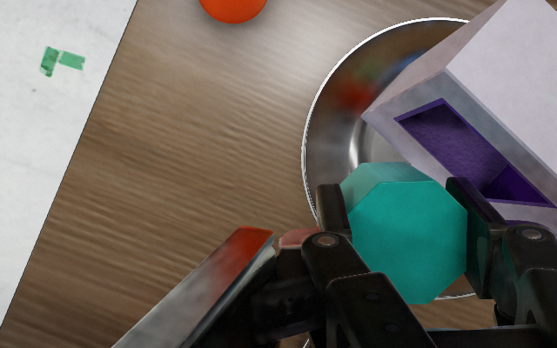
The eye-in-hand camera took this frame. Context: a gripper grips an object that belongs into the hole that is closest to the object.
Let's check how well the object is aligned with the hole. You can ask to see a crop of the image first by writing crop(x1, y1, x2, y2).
crop(287, 50, 557, 320)
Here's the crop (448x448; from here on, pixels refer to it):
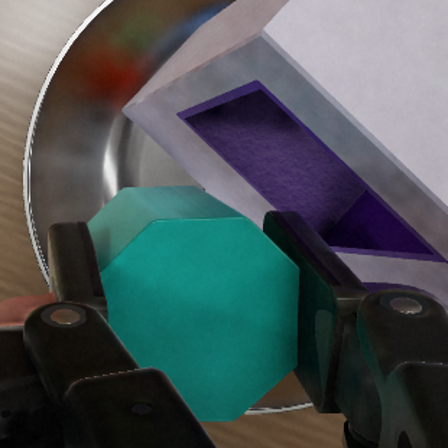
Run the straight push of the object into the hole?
No. Swing the object's rear end 4 degrees to the right and 10 degrees toward the viewer, pivoting on its leading end. Turn it 3 degrees anticlockwise, as seen from its rear end. Then push it straight in.
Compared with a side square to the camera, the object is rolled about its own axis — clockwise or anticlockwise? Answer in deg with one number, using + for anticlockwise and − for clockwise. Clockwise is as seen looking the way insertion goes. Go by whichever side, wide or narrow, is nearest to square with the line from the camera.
-18
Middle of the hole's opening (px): [293, 177]
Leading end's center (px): [246, 225]
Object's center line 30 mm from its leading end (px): [135, 331]
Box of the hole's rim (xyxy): [184, 88, 434, 254]
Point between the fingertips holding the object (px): [173, 258]
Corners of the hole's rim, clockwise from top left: [184, 118], [260, 88], [434, 254], [317, 245]
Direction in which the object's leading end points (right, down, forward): [0.69, -0.71, -0.13]
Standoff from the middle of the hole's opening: 13 mm
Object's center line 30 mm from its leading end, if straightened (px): [142, 338]
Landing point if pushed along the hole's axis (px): [290, 176]
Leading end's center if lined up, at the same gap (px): [248, 226]
